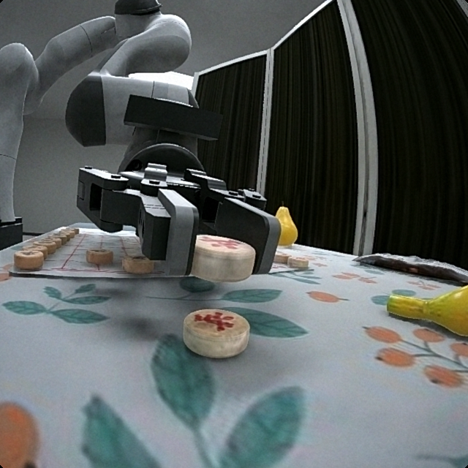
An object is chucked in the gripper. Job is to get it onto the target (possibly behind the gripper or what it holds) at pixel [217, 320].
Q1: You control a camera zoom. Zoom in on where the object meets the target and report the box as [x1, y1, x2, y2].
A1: [130, 250, 300, 420]
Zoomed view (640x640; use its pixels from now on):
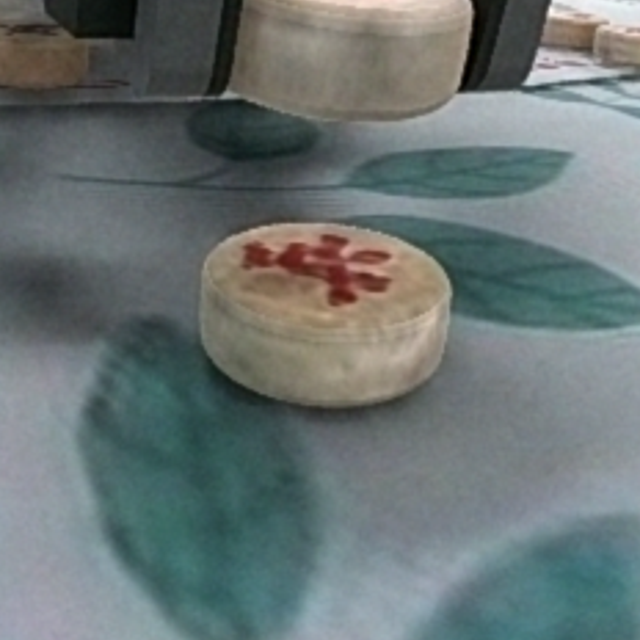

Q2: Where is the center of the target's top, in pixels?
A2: [328, 266]

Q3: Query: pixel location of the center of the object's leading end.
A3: [323, 73]

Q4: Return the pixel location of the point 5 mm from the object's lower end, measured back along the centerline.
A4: [331, 22]

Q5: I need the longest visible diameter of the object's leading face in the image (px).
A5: 268

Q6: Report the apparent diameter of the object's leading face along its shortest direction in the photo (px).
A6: 91

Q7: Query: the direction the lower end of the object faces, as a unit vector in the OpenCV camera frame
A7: [-0.16, 0.97, 0.17]

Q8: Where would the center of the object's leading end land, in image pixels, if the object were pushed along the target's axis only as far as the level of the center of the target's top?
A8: [307, 269]

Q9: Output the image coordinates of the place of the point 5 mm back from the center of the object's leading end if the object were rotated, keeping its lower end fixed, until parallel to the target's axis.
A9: [328, 20]

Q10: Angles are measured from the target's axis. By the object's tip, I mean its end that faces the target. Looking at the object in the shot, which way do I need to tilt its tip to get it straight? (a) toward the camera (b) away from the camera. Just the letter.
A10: a

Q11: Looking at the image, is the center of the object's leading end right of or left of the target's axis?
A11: left

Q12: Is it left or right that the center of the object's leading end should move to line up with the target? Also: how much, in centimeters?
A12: 0.2 cm right

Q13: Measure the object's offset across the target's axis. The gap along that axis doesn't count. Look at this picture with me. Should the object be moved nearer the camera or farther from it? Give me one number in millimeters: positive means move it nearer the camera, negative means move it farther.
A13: -1 mm
